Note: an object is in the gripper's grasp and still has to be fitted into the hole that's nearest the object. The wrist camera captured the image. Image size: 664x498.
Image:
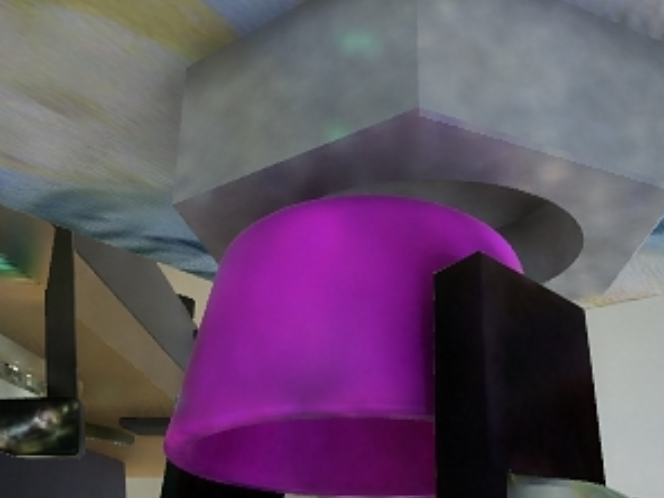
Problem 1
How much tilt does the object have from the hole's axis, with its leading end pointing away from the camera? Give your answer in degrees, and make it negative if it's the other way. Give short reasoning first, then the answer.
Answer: If it were straight, the object would be seen about 68° from end-on
It's seen about 61° from end-on
Its rear end leans 68 - 61 = 7° toward the camera, so its leading end points away from the camera
So: 7

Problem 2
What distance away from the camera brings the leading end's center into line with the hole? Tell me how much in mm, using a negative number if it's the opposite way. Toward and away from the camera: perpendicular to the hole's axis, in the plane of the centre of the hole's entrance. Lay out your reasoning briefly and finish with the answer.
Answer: Leading end at [370, 267], hole at [420, 257]
Gap along the axis ≈ 7.1 mm
Pushed straight in, it lands at [370, 228]
Its miss has a component of 29.5 px toward the camera
Scale that way ≈ 2.27 px/mm
Offset = 29.5 / 2.27 = 13.0 mm
So: 13.0
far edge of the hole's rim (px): [416, 308]
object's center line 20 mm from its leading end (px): [368, 378]
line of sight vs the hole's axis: 67°
